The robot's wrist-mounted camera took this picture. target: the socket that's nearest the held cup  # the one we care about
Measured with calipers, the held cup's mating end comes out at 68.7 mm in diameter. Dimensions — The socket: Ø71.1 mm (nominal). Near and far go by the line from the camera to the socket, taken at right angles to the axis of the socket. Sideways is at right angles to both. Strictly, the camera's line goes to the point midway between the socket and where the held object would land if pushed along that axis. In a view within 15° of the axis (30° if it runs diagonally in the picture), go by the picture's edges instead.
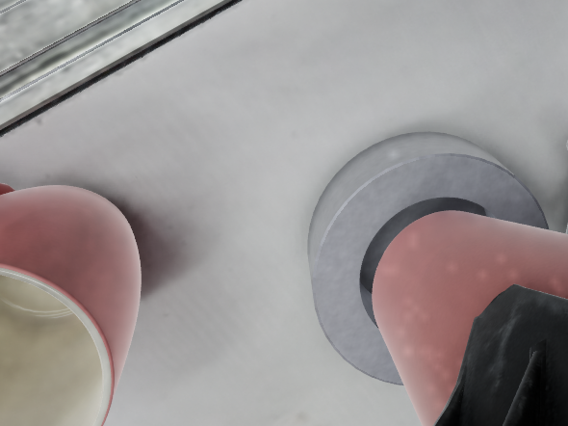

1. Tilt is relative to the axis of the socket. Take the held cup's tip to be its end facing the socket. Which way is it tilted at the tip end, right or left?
left
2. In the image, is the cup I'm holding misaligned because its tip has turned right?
No
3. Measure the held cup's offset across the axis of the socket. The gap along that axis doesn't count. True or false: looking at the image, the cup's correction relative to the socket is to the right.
True
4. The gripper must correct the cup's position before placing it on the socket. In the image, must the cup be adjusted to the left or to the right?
To the right
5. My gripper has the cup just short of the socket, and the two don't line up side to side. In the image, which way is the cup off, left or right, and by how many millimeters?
Left, 0.7 mm
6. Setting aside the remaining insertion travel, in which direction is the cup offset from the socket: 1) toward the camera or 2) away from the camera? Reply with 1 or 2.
1
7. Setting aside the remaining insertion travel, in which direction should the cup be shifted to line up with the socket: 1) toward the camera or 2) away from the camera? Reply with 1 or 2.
2
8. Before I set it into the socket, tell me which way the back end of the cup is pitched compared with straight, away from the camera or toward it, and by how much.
Toward the camera by 4°
